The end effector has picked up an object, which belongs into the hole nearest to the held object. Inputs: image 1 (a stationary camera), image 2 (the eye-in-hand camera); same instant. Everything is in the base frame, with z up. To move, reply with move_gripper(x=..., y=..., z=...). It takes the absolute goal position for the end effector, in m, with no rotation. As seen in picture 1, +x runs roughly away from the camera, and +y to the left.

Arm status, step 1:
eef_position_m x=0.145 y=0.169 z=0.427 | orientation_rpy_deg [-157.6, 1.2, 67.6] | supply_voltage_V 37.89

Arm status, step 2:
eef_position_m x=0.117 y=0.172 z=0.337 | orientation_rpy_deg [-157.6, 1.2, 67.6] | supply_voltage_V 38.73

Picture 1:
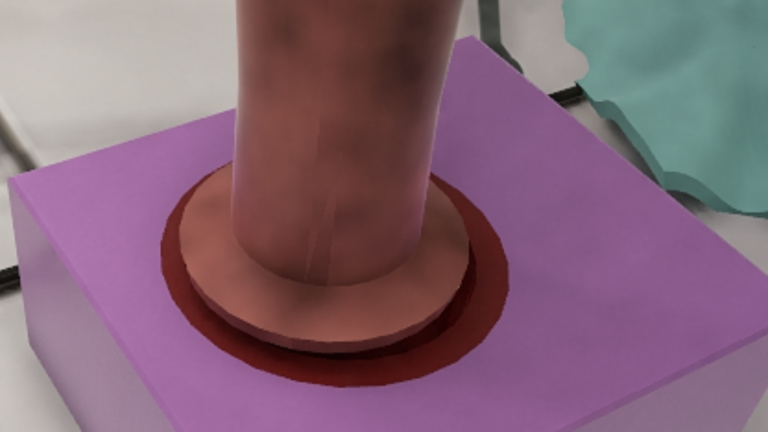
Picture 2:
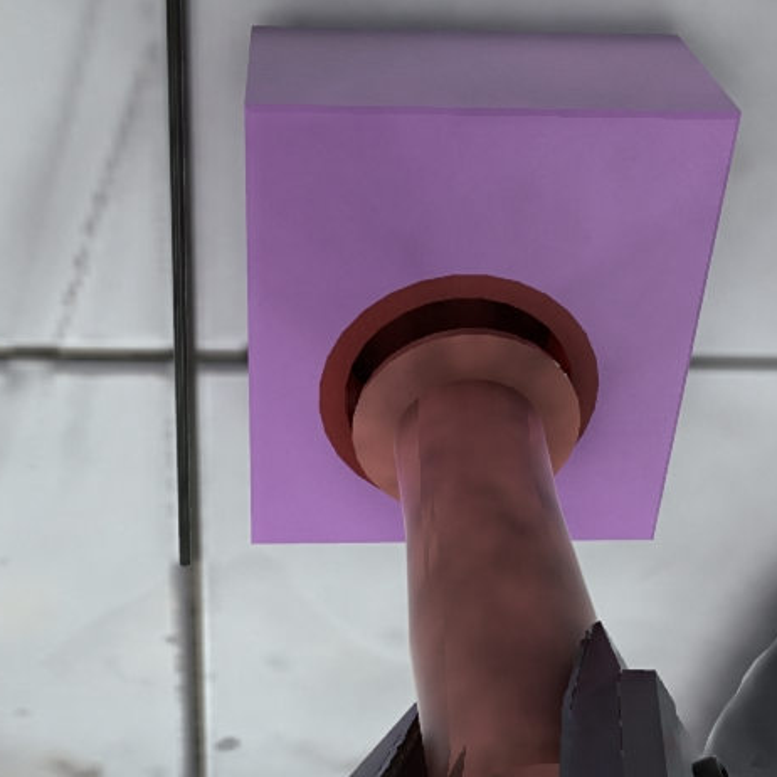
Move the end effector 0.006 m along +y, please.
move_gripper(x=0.117, y=0.178, z=0.337)

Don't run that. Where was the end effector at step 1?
x=0.145 y=0.169 z=0.427

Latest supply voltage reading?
38.73 V
